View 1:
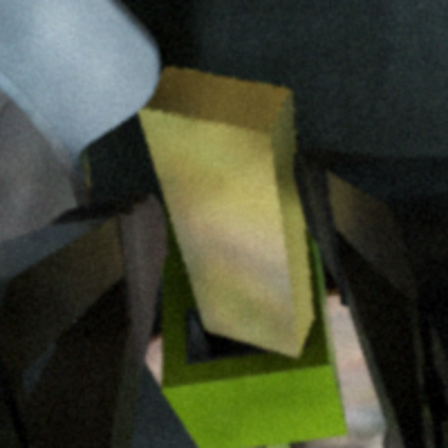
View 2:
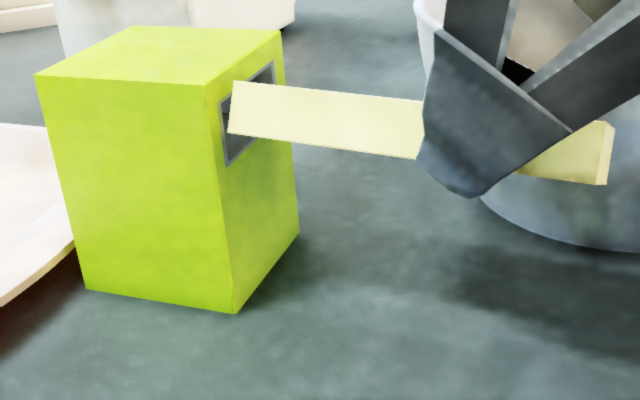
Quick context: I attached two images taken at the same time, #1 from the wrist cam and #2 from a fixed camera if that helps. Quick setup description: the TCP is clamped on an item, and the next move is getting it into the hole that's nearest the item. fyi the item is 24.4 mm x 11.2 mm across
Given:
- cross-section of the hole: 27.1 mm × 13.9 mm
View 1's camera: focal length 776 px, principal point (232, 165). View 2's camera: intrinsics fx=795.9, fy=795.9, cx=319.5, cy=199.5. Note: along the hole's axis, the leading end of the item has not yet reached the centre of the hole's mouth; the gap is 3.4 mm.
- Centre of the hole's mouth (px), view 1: (244, 327)
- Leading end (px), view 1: (259, 325)
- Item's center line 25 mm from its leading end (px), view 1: (247, 267)
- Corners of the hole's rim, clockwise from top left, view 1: (191, 310), (295, 294), (301, 344), (192, 361)
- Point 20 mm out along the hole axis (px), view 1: (228, 285)
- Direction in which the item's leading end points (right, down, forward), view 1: [0.13, 0.66, 0.74]
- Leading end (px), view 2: (255, 110)
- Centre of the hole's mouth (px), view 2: (250, 111)
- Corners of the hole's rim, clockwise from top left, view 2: (220, 103), (271, 64), (276, 117), (228, 162)
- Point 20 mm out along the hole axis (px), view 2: (330, 117)
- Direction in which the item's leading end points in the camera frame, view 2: [-0.90, -0.16, 0.40]
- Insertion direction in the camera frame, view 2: [-0.93, -0.10, 0.34]
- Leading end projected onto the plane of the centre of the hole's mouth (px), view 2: (242, 109)
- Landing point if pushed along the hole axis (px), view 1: (261, 332)
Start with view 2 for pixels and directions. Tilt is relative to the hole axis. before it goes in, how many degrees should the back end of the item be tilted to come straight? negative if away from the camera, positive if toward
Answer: -4°
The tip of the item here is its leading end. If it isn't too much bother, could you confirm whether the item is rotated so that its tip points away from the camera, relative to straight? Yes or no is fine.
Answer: Yes
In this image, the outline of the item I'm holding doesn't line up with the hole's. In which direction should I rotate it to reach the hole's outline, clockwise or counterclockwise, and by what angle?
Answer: Counterclockwise, 25°.
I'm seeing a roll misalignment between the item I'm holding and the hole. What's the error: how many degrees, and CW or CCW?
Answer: 25° CW
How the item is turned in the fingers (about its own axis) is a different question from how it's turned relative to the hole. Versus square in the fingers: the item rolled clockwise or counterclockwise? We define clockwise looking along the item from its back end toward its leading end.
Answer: Clockwise
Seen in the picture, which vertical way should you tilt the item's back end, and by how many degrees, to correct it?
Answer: Up, 3°
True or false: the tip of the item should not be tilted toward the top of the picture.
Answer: True
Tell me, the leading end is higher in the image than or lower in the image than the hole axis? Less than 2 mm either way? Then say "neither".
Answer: neither
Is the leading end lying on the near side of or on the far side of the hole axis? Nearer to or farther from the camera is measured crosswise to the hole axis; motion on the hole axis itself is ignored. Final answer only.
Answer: Near side
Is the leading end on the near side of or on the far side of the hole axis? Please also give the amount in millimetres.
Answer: 4.6 mm to the near side
